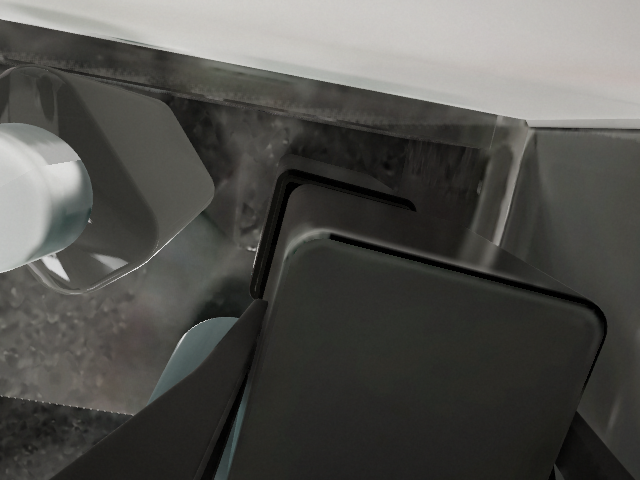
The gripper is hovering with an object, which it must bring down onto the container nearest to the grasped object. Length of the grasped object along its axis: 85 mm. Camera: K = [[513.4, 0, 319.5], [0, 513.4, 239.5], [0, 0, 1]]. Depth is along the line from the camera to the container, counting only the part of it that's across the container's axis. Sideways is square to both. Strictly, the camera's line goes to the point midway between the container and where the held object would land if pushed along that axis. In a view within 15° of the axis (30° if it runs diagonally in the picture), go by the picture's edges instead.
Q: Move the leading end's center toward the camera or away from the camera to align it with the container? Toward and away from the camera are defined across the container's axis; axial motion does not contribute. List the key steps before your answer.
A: Leading end at (360, 290), container at (333, 257)
Gap along the axis ≈ 46.0 mm
Pushed straight on, it lands at (345, 257)
Its miss has a component of 5.3 px away from the camera
Scale that way ≈ 2.11 px/mm
Offset = 5.3 / 2.11 = 2.5 mm
=> toward
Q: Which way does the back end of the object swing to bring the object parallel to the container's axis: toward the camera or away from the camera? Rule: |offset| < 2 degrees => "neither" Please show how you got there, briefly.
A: Leading end at (360, 290)
50 mm back along its center line: (383, 346)
If it were straight, that would be at (386, 348)
The difference has a component of 2.4 px toward the camera
At about 3.35 px/mm, that's 2.4 / 3.35 = 0.7 mm
Its back end leans asin(0.7 / 50) = 1° that way, so its leading end points away from the camera
=> neither
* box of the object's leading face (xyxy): [248, 179, 474, 389]
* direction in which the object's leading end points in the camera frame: [-0.05, -0.21, 0.98]
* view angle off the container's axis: 16 degrees
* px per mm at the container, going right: 2.2
